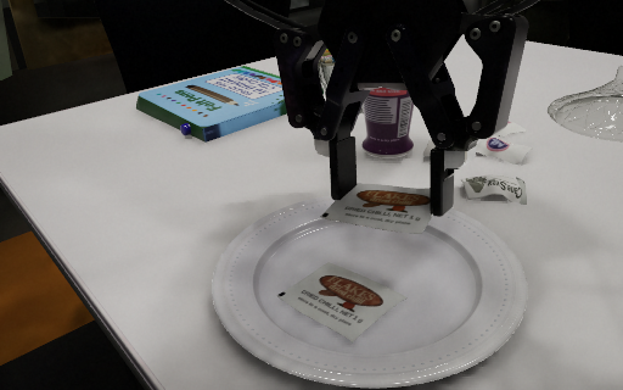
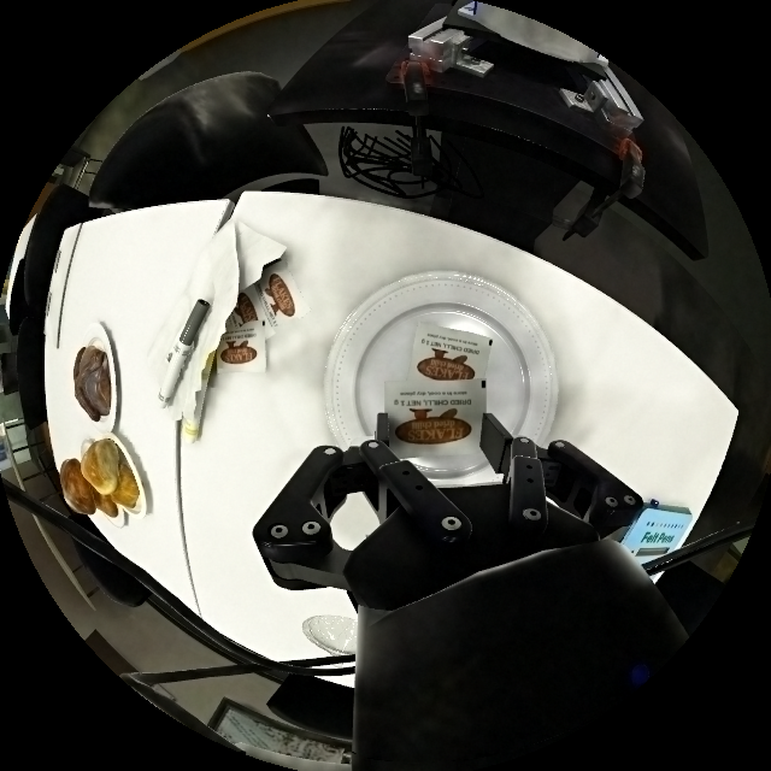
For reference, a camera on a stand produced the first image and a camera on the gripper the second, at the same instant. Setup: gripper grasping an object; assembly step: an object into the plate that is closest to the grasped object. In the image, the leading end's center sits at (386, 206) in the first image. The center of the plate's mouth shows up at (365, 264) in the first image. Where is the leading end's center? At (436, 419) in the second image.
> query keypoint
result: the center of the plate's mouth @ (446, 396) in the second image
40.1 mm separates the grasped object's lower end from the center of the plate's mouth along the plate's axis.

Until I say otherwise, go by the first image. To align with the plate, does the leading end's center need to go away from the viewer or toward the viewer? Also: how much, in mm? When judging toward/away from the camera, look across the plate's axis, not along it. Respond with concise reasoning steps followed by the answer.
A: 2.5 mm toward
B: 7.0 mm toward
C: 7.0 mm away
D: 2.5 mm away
Leading end at (386, 206), plate at (365, 264)
Gap along the axis ≈ 40.1 mm
Pushed straight in, it lands at (385, 262)
Its miss has a component of 2.4 px away from the viewer
Scale that way ≈ 0.95 px/mm
Offset = 2.4 / 0.95 = 2.5 mm
Final answer: A
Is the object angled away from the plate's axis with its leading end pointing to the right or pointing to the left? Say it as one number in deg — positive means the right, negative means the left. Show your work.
Leading end at (386, 206)
10 mm back along its center line: (383, 192)
If it were straight, that would be at (386, 192)
The difference has a component of 2.4 px to the left
At about 1.74 px/mm, that's 2.4 / 1.74 = 1.4 mm
Its tail end leans asin(1.4 / 10) = 8° that way, so its leading end points to the right
Final answer: +8
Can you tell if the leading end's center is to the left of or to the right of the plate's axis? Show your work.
Leading end at (386, 206), plate at (365, 264)
Gap along the axis ≈ 40.1 mm
Pushed straight in, it lands at (385, 262)
Its miss has a component of 20.0 px to the right
Scale that way ≈ 1.61 px/mm
Offset = 20.0 / 1.61 = 12.4 mm
Final answer: right
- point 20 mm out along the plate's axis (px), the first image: (365, 237)
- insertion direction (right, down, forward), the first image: [0.05, 0.88, 0.48]
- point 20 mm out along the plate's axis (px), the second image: (449, 400)
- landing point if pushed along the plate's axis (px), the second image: (432, 406)
